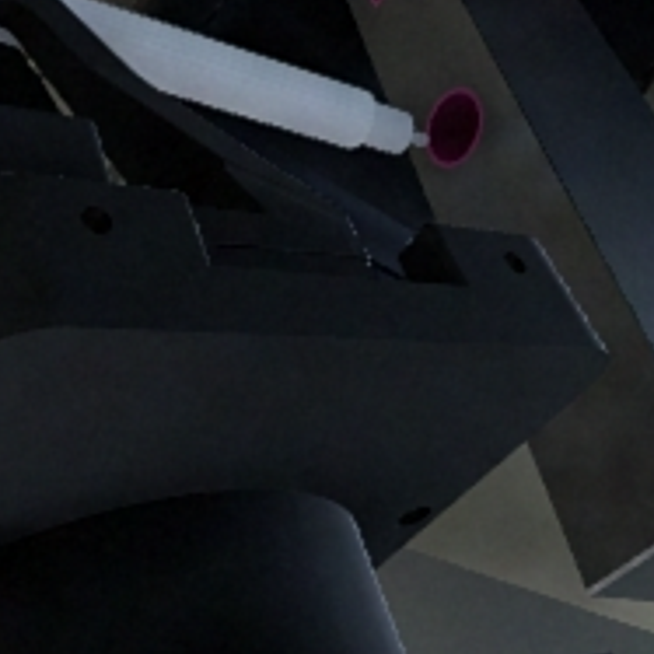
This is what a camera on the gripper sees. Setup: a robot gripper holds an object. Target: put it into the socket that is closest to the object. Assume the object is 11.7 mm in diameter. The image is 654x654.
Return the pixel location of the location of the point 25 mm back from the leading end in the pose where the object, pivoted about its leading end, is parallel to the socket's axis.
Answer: (329,110)
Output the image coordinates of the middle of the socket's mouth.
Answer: (453,127)
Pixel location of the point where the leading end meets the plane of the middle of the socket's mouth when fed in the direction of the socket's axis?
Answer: (441,146)
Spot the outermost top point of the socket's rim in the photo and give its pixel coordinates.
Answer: (464,92)
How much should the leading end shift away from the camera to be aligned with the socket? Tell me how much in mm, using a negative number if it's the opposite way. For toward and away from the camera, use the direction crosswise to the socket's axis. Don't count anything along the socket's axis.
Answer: -2.0
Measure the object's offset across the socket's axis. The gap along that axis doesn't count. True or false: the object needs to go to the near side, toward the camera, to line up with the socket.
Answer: True
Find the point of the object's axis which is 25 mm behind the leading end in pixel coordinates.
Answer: (328,109)
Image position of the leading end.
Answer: (427,141)
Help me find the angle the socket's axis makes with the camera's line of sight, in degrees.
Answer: 51
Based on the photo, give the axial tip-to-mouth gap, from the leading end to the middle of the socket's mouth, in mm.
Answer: 3.8
